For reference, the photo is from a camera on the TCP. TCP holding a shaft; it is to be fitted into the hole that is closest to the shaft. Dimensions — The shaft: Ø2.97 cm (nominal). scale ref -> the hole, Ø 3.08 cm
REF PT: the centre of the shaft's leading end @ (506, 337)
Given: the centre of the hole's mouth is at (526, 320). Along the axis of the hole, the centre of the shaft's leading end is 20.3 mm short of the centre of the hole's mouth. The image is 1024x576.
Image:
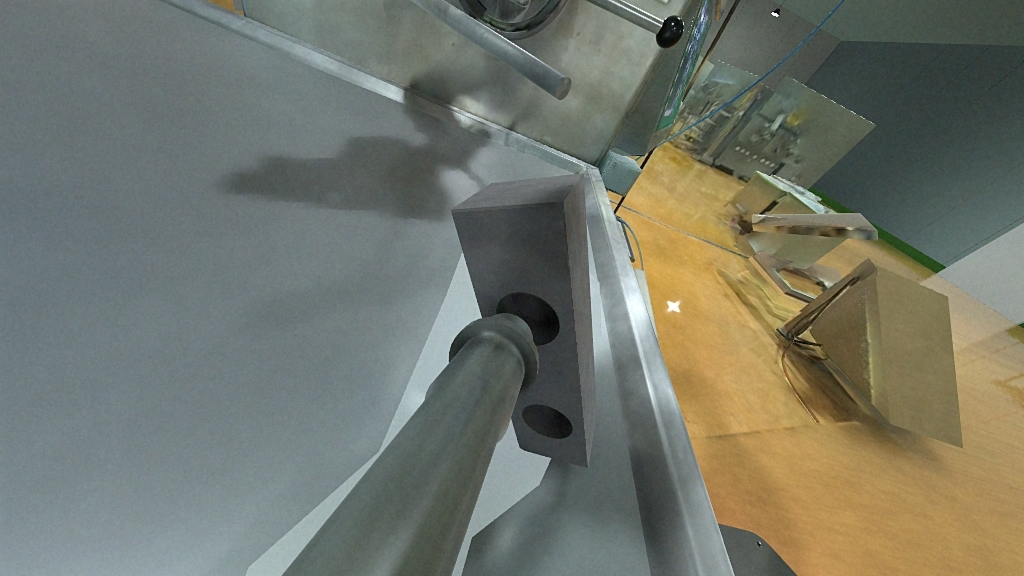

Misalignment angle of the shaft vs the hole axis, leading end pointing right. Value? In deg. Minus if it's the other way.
-1
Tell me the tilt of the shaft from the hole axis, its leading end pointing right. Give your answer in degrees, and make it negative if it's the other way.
-1
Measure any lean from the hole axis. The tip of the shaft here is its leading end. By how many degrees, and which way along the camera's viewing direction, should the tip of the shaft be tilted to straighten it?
23° toward the camera
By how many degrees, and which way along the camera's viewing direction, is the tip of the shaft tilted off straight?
23° away from the camera
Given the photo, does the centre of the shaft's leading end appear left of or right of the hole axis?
Left
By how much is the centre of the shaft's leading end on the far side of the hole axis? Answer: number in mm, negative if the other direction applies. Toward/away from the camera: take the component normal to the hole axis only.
-5.9
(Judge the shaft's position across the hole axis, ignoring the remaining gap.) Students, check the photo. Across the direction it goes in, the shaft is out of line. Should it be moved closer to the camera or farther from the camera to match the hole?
Farther
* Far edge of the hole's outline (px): (515, 340)
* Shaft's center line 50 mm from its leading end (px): (462, 418)
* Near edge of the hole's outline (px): (539, 297)
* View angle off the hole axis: 44°
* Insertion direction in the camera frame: [0.36, -0.53, 0.77]
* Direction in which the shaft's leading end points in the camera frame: [0.20, -0.23, 0.95]
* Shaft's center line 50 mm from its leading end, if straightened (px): (438, 460)
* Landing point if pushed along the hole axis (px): (523, 307)
